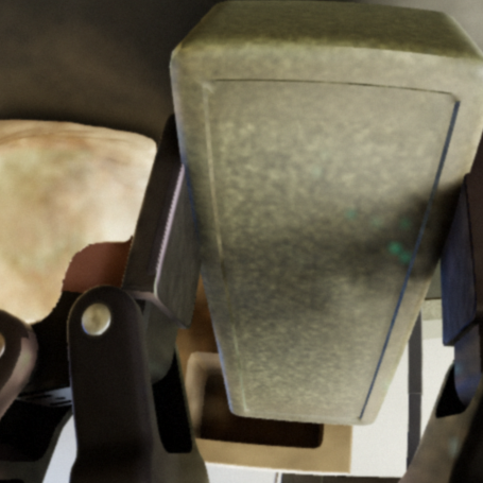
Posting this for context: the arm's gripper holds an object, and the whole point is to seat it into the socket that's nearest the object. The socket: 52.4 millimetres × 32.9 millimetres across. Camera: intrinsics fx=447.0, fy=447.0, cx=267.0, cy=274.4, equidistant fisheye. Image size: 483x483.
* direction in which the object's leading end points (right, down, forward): [0.02, 0.67, 0.74]
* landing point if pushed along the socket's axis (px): [303, 387]
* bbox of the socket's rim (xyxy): [177, 350, 327, 449]
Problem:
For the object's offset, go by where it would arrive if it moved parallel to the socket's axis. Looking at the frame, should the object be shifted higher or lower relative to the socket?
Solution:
Lower
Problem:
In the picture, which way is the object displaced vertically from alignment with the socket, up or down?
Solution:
Up
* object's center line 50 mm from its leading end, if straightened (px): [306, 343]
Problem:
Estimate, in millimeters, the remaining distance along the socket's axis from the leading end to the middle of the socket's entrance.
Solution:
Unclear when looking along the axis: about 0 to 5 mm. A side view would help.
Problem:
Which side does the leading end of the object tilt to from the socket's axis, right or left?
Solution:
left
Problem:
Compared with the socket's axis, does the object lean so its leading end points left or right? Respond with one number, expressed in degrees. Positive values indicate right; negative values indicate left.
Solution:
-2.2
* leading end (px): [303, 385]
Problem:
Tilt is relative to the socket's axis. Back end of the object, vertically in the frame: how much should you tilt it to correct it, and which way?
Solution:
15.7°, down
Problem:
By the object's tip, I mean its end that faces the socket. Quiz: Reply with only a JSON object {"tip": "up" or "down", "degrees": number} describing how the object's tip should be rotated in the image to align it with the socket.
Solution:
{"tip": "up", "degrees": 15.7}
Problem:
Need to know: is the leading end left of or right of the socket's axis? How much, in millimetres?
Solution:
right, 18 mm
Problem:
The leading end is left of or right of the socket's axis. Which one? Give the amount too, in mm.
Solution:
right, 18 mm
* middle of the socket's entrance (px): [253, 399]
